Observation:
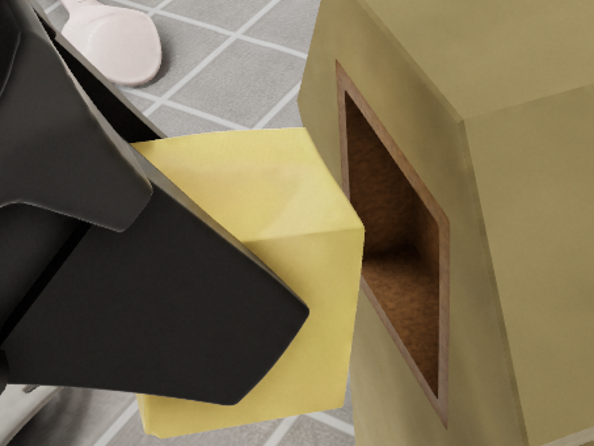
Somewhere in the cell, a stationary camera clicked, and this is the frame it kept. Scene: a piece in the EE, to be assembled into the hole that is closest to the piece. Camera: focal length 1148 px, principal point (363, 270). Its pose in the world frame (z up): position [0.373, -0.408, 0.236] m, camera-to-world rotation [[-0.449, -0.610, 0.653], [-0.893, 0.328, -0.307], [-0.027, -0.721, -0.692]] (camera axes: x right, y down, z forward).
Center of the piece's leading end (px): (329, 262)
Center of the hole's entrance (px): (391, 245)
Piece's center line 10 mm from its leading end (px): (272, 268)
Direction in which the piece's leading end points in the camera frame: [0.95, -0.11, 0.30]
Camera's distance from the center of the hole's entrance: 20.1 cm
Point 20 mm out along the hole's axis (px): (283, 277)
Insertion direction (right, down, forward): [0.92, -0.28, 0.26]
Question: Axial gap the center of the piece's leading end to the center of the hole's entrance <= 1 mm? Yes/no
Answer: No
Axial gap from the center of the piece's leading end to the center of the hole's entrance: 11.5 mm
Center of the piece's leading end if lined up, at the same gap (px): (330, 263)
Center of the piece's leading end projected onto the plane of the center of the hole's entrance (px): (390, 244)
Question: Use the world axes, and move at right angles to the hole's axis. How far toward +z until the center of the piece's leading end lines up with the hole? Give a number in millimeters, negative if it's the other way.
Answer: 0.2
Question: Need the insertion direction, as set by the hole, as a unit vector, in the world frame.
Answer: [-0.07, -1.00, 0.00]
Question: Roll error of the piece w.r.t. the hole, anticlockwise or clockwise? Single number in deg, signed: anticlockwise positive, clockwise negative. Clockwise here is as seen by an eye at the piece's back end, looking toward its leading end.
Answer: 7
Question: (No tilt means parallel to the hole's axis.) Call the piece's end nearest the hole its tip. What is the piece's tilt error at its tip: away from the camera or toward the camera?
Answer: The tip is off by 2° away from the camera.
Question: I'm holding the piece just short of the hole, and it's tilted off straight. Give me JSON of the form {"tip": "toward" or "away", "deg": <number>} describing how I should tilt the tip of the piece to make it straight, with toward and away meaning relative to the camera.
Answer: {"tip": "toward", "deg": 2}
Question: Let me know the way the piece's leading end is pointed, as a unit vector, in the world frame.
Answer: [-0.16, -0.98, -0.15]
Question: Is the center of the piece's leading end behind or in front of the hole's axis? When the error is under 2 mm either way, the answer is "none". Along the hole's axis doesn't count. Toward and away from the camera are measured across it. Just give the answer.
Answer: none
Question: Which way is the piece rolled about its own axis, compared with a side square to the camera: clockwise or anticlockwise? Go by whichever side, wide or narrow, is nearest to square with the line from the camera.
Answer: Clockwise
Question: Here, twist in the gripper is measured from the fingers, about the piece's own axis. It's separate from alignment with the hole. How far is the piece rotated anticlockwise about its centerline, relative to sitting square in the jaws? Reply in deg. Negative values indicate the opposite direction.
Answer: 0
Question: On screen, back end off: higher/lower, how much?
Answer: Higher, 10°
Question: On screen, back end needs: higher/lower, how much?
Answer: Lower, 10°
